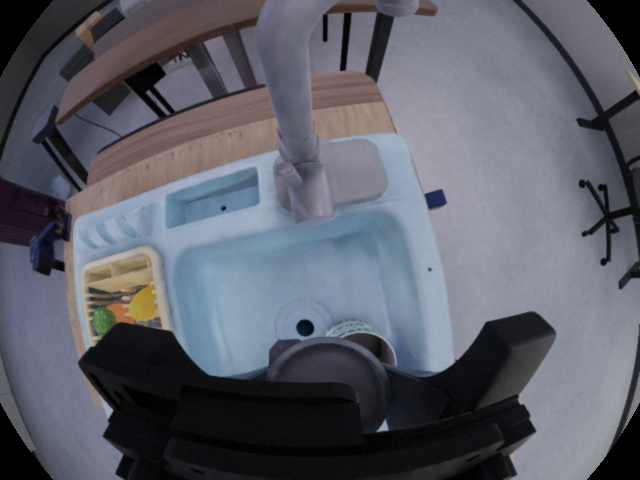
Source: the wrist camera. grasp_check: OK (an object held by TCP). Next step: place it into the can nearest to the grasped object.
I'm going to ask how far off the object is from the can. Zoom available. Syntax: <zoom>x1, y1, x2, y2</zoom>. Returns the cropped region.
<zoom>210, 240, 420, 450</zoom>
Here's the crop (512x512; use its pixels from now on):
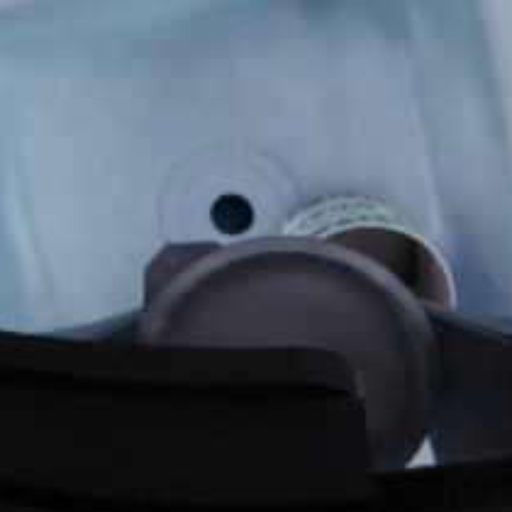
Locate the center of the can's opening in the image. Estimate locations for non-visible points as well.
x=363, y=310
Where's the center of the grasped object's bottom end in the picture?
x=284, y=376
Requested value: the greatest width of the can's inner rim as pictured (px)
182 px
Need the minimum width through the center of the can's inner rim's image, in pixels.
158 px
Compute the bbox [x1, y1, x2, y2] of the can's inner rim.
[272, 226, 450, 386]
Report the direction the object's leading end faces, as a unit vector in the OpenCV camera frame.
[0.02, 0.35, 0.94]
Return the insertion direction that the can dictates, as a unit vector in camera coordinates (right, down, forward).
[0.01, 0.13, 0.99]
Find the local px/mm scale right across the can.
3.1
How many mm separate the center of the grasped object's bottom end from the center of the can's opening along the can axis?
65.4 mm
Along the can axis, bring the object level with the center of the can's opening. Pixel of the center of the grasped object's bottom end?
x=281, y=283
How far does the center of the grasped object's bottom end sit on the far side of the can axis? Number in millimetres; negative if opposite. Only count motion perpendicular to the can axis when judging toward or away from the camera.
-16.2
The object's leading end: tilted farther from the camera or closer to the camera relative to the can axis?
Farther
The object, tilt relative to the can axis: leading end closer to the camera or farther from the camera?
Farther
